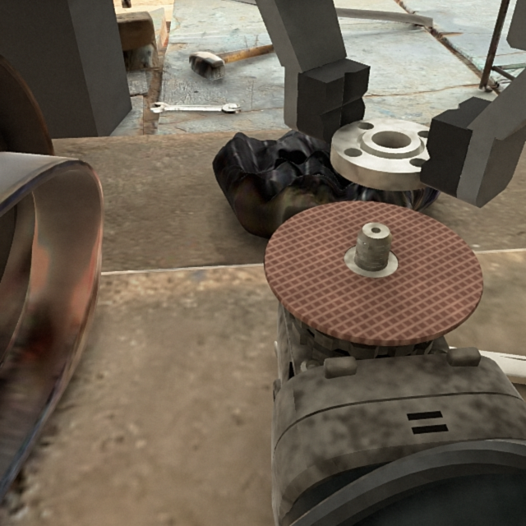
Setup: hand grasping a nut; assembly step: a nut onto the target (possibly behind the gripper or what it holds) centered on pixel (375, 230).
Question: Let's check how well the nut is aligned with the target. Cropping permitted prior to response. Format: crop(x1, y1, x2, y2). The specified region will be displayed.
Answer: crop(280, 80, 460, 260)
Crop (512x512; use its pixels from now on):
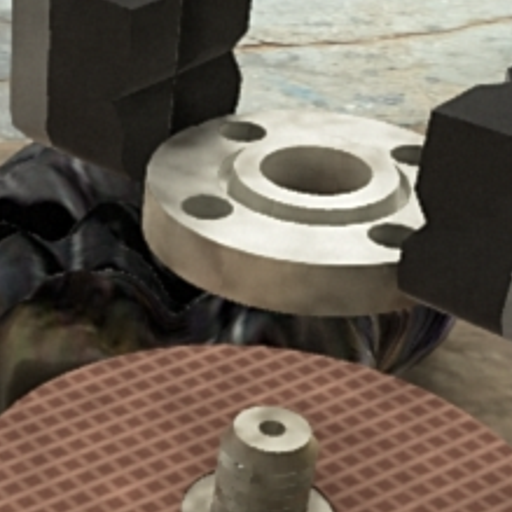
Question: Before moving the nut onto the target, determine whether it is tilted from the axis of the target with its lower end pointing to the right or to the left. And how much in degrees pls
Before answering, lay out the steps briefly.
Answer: Lower end at [306, 230]
10 mm back along its center line: [322, 127]
If it were straight, that would be at [323, 128]
The difference has a component of 0.7 px to the left
At about 11.69 px/mm, that's 0.7 / 11.69 = 0.1 mm
Its tail end leans asin(0.1 / 10) = 1° that way, so its lower end points to the right
Answer: Right, 1 degree
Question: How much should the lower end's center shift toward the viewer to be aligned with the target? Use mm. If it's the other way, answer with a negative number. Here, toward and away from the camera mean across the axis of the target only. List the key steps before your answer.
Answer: Lower end at [306, 230], target at [272, 428]
Gap along the axis ≈ 20.7 mm
Pushed straight on, it lands at [275, 413]
Its miss has a component of 15.0 px away from the viewer
Scale that way ≈ 5.79 px/mm
Offset = 15.0 / 5.79 = 2.6 mm
Answer: +2.6
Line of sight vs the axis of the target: 54 degrees
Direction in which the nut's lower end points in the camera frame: [0.01, 0.77, 0.64]
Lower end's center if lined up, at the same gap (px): [303, 243]
